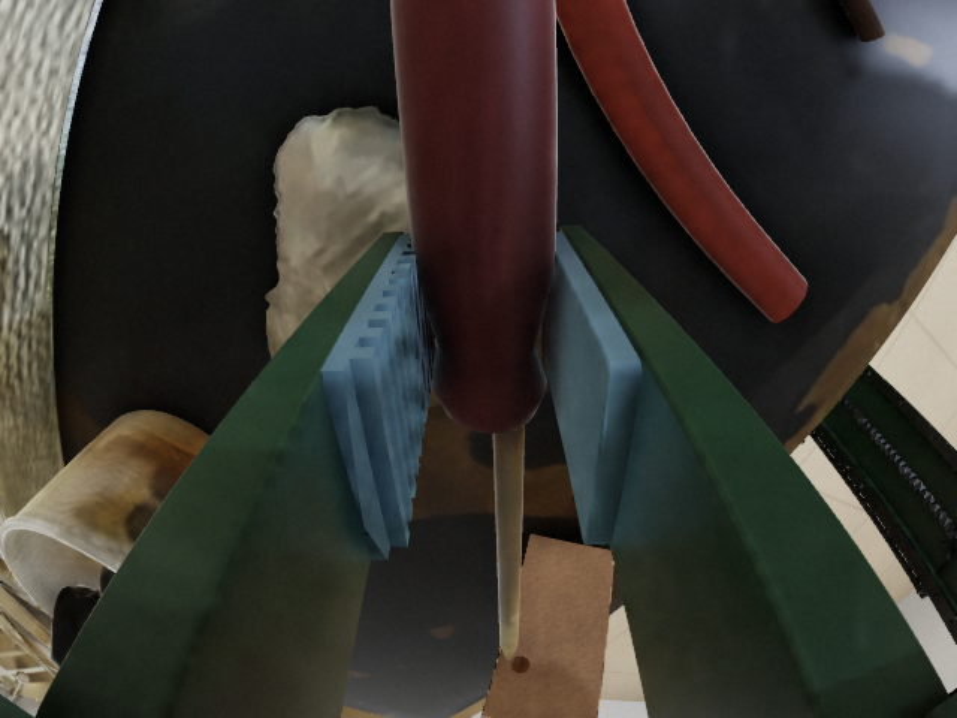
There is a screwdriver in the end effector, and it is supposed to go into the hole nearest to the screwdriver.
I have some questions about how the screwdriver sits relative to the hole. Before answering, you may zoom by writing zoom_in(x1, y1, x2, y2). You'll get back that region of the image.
zoom_in(420, 568, 570, 718)
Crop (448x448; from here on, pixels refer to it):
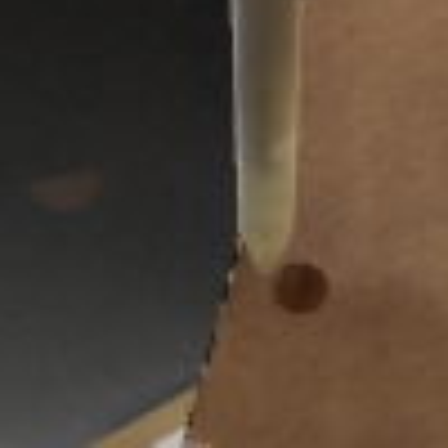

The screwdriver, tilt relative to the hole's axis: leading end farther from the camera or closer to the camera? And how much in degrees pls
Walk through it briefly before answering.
If it were straight, the screwdriver would be seen about 27° from end-on
It's seen about 22° from end-on
Its rear end leans 27 - 22 = 5° closer to the camera, so its leading end points farther from the camera
Answer: 5° farther

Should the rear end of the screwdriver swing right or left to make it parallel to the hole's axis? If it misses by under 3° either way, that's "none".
Right
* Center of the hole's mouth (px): [299, 287]
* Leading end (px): [265, 266]
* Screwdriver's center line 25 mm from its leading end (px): [264, 179]
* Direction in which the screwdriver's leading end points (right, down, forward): [0.05, 0.84, 0.54]
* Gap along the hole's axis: 5.4 mm
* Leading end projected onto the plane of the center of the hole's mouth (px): [259, 284]
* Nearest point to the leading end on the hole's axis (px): [306, 269]
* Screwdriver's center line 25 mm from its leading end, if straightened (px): [297, 167]
